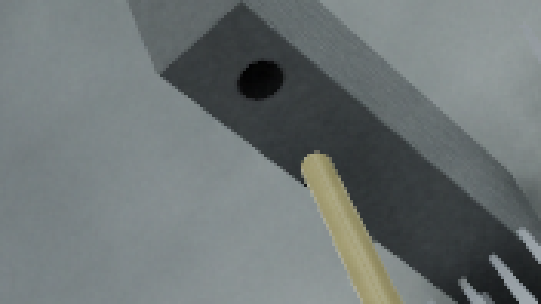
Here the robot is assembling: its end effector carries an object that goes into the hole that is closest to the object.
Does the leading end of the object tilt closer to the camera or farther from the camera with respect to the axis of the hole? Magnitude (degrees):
closer, 6 deg
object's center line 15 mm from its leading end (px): (352, 242)
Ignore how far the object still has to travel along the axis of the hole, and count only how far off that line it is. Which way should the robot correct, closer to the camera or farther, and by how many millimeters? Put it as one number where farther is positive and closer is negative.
-6 mm
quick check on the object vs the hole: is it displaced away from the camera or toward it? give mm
away from the camera, 6 mm
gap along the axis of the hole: 12 mm
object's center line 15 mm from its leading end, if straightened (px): (349, 233)
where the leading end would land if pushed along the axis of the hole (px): (286, 104)
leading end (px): (313, 159)
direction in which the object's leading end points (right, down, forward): [-0.37, -0.68, 0.64]
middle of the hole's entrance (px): (260, 80)
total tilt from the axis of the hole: 6 deg
